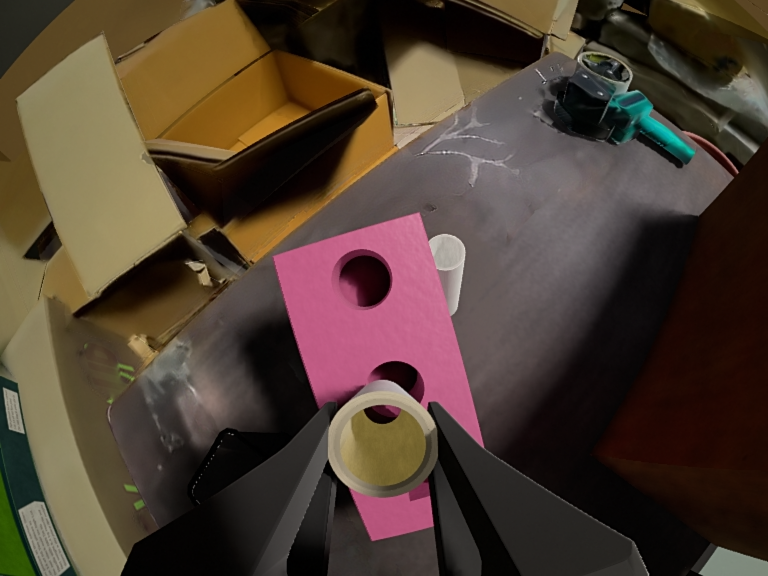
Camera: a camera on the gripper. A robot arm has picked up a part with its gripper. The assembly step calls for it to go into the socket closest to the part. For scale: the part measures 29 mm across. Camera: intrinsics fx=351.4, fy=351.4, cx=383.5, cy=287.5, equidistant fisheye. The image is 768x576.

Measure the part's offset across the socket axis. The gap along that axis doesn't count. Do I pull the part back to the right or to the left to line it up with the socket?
right

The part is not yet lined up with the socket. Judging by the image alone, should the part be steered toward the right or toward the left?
Toward the right

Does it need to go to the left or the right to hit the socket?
right

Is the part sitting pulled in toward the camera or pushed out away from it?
Pushed out away from the camera, 7.4 mm.

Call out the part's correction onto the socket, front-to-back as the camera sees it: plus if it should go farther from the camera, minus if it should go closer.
-7.4 mm

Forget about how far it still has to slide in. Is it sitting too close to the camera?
No

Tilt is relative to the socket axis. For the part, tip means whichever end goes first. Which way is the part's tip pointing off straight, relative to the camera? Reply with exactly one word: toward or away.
away
